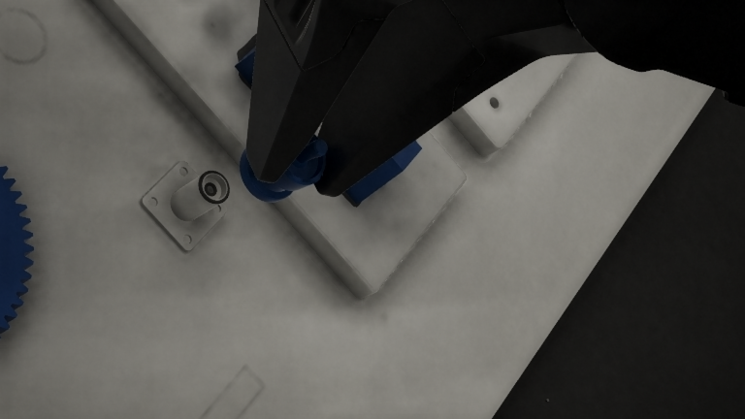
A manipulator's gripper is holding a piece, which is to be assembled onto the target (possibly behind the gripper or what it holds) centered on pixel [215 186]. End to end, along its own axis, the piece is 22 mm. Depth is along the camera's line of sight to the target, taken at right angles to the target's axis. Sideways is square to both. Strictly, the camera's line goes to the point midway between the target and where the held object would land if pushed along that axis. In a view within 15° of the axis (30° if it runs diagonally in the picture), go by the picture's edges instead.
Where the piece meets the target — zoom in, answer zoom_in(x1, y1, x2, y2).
zoom_in(170, 140, 350, 320)
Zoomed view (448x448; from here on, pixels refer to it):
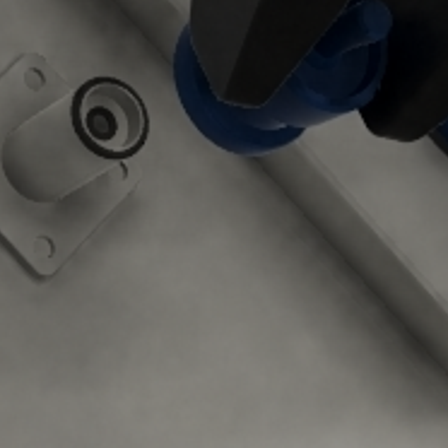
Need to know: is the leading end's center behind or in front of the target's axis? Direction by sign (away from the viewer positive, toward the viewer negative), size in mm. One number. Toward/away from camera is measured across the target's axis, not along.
-2.9
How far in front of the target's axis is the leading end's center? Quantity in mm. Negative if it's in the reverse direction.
2.9
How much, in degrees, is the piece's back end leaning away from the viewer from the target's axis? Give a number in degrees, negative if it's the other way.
1
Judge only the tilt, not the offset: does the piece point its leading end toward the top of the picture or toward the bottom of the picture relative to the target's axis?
up
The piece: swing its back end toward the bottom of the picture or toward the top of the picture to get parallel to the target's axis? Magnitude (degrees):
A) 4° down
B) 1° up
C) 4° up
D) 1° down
C
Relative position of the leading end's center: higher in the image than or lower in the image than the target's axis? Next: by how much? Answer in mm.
lower, 3.2 mm
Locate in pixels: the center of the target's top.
(112, 116)
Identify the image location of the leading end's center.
(237, 80)
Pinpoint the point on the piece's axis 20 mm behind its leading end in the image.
(364, 23)
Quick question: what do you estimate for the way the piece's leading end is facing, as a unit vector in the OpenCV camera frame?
[-0.60, 0.22, 0.77]
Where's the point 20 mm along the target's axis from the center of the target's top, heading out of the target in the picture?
(214, 53)
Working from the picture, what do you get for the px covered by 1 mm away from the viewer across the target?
8.7
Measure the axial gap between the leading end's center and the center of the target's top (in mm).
24.9 mm
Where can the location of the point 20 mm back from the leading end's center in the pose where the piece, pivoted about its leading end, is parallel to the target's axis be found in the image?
(353, 10)
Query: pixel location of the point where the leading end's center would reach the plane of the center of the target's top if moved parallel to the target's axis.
(108, 158)
